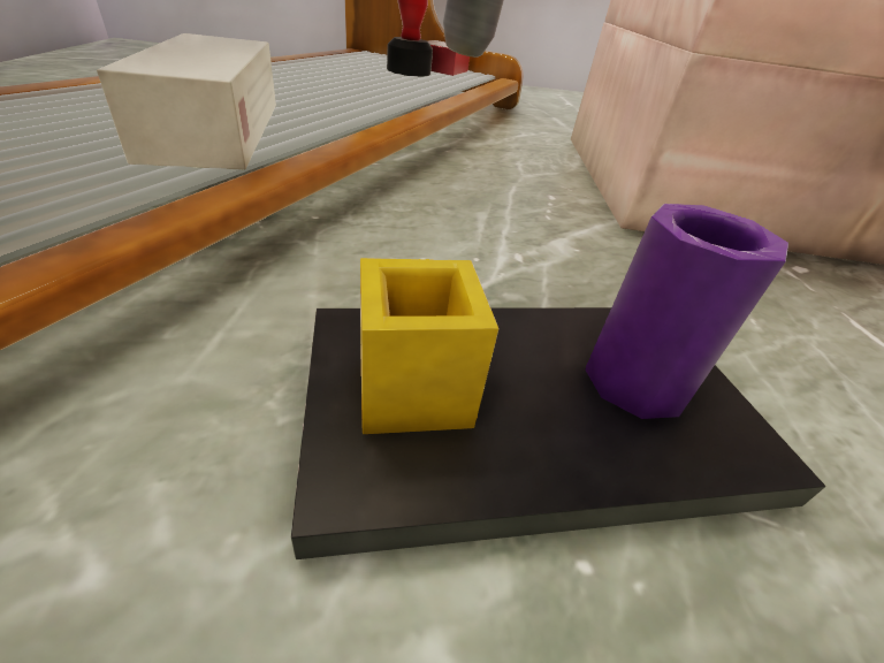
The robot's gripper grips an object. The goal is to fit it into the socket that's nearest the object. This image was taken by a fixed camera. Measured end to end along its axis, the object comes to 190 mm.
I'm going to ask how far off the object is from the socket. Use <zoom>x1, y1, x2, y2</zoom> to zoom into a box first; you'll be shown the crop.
<zoom>260, 0, 710, 450</zoom>
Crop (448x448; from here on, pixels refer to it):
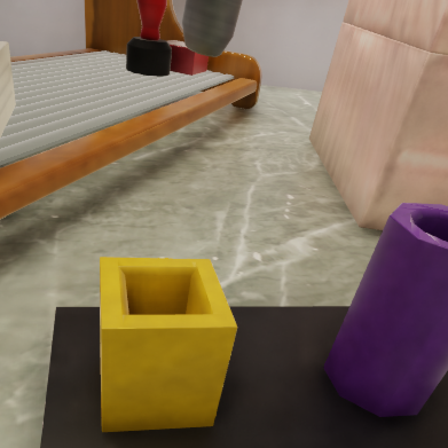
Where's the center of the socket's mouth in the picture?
(163, 288)
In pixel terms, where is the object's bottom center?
(202, 51)
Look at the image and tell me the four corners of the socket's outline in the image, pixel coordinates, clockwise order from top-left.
(120, 267), (195, 268), (210, 312), (124, 313)
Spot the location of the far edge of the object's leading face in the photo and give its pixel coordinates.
(203, 46)
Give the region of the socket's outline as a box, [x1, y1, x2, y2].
[120, 267, 210, 313]
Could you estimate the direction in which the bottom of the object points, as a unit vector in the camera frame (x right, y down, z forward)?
[-0.22, 0.69, 0.69]
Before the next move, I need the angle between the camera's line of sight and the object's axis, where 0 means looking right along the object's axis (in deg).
79 degrees
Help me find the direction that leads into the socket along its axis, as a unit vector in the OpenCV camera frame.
[-0.11, 0.78, 0.62]
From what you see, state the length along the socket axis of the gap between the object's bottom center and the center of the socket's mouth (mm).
42.3 mm
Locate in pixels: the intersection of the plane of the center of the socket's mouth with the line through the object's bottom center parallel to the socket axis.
(175, 281)
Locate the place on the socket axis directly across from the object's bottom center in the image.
(187, 51)
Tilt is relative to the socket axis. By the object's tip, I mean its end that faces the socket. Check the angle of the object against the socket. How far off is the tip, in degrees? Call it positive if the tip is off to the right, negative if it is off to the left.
-7°
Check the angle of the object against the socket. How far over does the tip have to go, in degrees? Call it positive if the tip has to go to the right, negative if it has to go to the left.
+7°
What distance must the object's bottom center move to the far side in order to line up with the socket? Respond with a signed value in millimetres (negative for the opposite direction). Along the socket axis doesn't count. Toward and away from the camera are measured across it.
-3.3
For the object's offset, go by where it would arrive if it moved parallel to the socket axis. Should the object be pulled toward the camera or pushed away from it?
pulled
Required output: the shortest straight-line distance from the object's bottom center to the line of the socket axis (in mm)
4.1 mm
